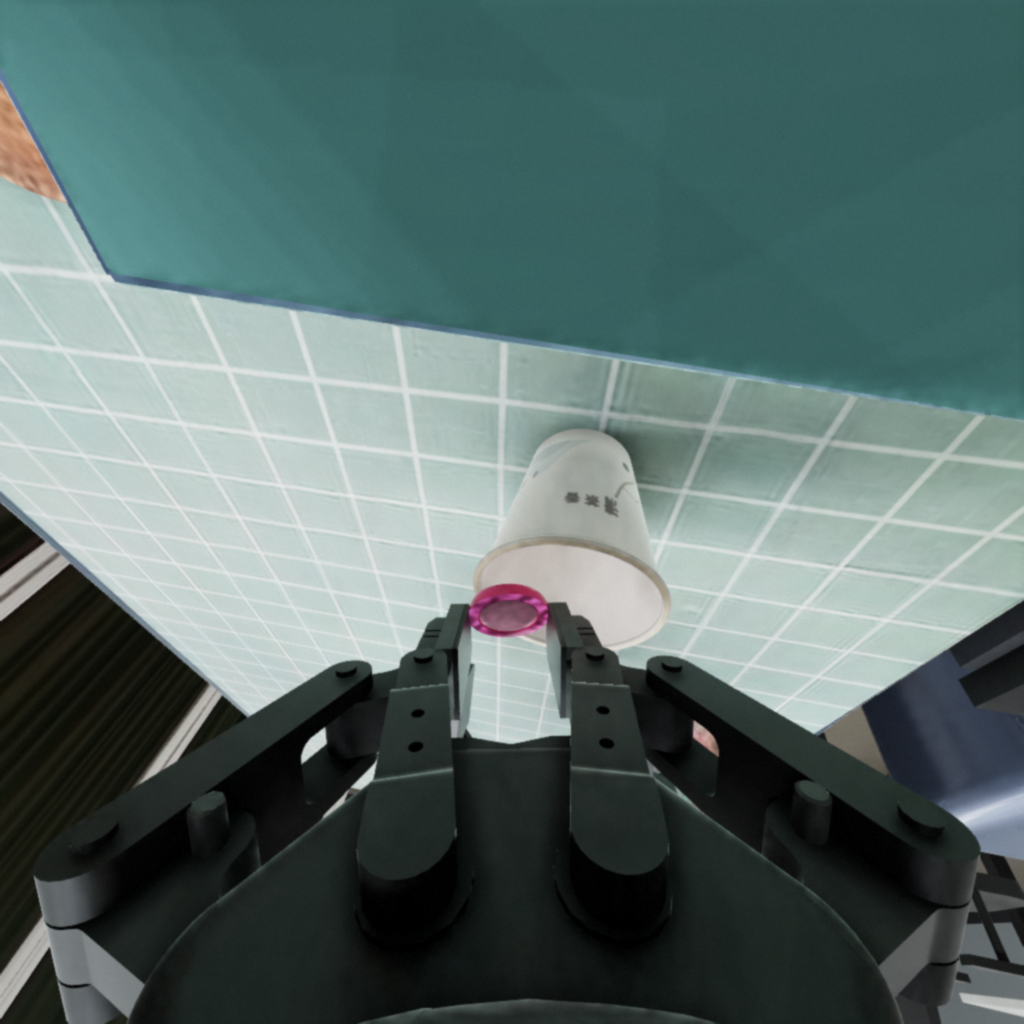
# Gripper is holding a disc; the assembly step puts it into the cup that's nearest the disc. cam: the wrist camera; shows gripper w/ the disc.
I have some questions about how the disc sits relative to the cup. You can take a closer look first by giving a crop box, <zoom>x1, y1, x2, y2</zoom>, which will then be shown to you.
<zoom>240, 400, 680, 840</zoom>
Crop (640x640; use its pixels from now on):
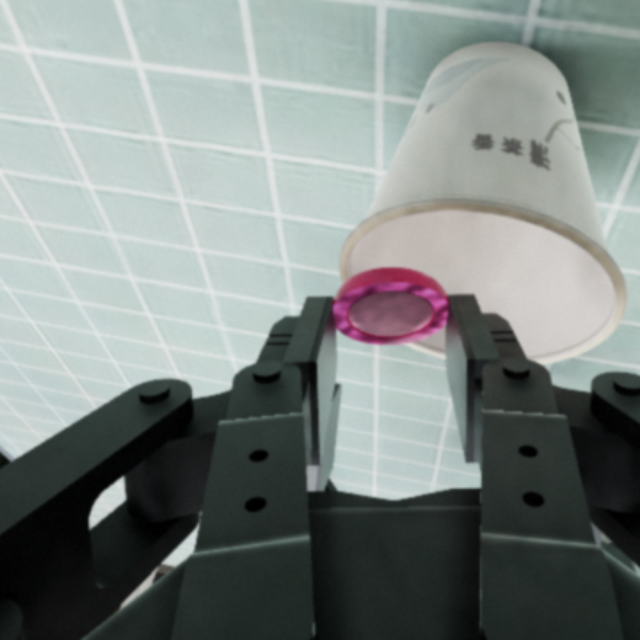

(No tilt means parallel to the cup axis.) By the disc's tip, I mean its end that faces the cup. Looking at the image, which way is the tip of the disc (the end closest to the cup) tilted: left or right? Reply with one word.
left

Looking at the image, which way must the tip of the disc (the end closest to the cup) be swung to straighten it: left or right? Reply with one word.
right

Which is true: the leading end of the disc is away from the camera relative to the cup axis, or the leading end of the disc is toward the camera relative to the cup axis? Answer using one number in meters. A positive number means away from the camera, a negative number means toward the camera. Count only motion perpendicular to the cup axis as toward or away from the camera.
-0.0019

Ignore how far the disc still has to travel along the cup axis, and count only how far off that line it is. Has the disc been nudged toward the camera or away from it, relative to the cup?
Toward it

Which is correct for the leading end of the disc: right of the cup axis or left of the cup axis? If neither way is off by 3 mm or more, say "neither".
Left

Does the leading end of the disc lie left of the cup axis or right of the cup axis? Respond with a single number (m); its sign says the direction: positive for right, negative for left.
-0.0219
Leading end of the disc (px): (390, 295)
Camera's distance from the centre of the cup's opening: 16.3 cm
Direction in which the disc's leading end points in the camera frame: [-0.02, -0.70, 0.71]
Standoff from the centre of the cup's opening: 0.0055 m
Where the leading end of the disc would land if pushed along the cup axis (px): (394, 277)
